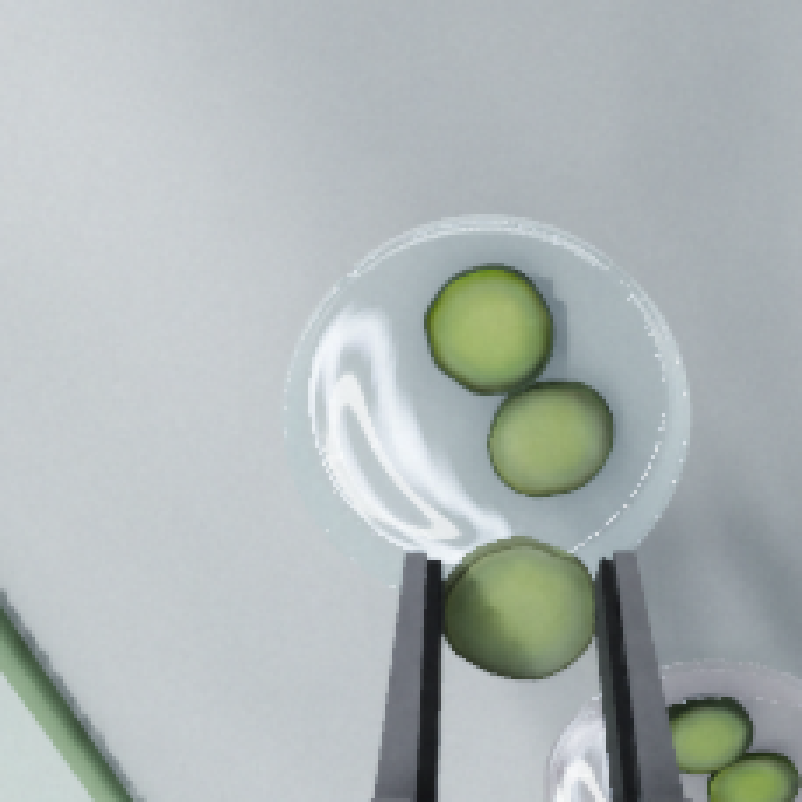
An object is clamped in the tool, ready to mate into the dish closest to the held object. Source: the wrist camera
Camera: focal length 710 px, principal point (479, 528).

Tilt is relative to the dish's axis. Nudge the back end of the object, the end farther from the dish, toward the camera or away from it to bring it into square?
Away from it
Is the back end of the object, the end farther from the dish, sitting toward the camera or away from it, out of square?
Toward the camera
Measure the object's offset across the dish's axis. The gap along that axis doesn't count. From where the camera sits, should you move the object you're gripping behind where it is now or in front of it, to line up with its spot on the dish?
In front
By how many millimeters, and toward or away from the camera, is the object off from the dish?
21.4 mm away from the camera.
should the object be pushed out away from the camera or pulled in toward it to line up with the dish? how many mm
pulled in toward the camera, 21.4 mm
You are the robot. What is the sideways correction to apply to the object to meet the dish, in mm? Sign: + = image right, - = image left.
-5.4 mm
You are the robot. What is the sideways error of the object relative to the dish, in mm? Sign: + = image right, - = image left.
+5.4 mm
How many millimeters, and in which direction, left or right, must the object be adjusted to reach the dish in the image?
5.4 mm, left
